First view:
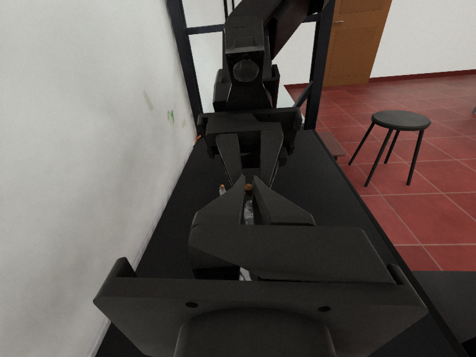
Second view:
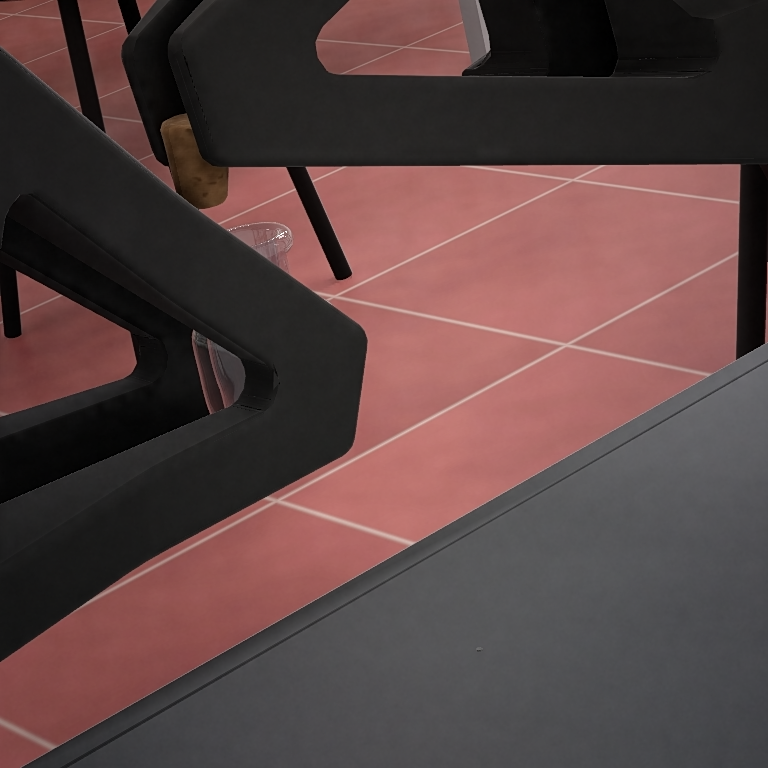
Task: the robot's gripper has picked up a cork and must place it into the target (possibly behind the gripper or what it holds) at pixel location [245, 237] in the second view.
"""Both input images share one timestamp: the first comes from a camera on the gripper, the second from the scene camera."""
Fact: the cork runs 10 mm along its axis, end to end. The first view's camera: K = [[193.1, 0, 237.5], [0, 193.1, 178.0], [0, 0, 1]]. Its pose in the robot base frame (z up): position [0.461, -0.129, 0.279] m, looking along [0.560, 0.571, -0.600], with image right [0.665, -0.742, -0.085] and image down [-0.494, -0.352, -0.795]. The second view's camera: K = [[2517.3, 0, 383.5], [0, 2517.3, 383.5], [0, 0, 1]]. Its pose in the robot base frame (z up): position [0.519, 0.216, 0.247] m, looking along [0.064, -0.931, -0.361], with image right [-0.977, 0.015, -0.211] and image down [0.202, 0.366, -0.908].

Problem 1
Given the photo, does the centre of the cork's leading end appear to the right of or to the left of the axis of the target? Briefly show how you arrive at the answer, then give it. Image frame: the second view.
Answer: Leading end at (202, 205), target at (245, 237)
Gap along the axis ≈ 5.9 mm
Pushed straight in, it lands at (215, 255)
Its miss has a component of 33.9 px to the left
Scale that way ≈ 9.01 px/mm
Offset = 33.9 / 9.01 = 3.8 mm
So: Left

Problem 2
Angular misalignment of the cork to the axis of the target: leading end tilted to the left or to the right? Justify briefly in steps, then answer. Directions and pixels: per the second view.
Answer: Leading end at (202, 205)
10 mm back along its center line: (197, 115)
If it were straight, that would be at (180, 118)
The difference has a component of 16.4 px to the right
At about 9.26 px/mm, that's 16.4 / 9.26 = 1.8 mm
Its tail end leans asin(1.8 / 10) = 10° that way, so its leading end points to the left
So: Left

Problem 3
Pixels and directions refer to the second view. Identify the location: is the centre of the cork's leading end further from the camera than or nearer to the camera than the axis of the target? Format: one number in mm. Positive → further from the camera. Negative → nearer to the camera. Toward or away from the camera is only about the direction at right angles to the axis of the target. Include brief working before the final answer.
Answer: The second view: leading end at (202, 205), target at (245, 237)
The first view: leading end at (249, 194), target at (251, 203)
Let g be the gap along the axis, d the offset away from the second view's camera, and s the offset to the right in the second view
s ≈ -3.8 mm
In the second view it looks 4.5 mm out along the axis: 0.96 g + 0.3 d = 4.5
In the first view it looks -1.1 mm across the axis (right is positive): 0.83 d - 0.56 s = -1.1
Solving: g = 5.9 mm, d = -3.9 mm
So: -3.9
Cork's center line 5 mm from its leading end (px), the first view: (249, 190)
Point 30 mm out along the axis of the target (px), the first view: (249, 175)
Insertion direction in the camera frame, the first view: [0.09, 0.80, 0.60]
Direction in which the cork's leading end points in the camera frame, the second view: [0.04, 0.94, 0.34]
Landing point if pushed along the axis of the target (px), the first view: (250, 199)

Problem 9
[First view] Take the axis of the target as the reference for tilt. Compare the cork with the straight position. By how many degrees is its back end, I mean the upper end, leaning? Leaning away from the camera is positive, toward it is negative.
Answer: -9°

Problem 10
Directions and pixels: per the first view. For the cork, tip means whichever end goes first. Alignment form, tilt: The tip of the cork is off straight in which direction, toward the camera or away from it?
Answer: The tip is off straight by 9° away from the camera.
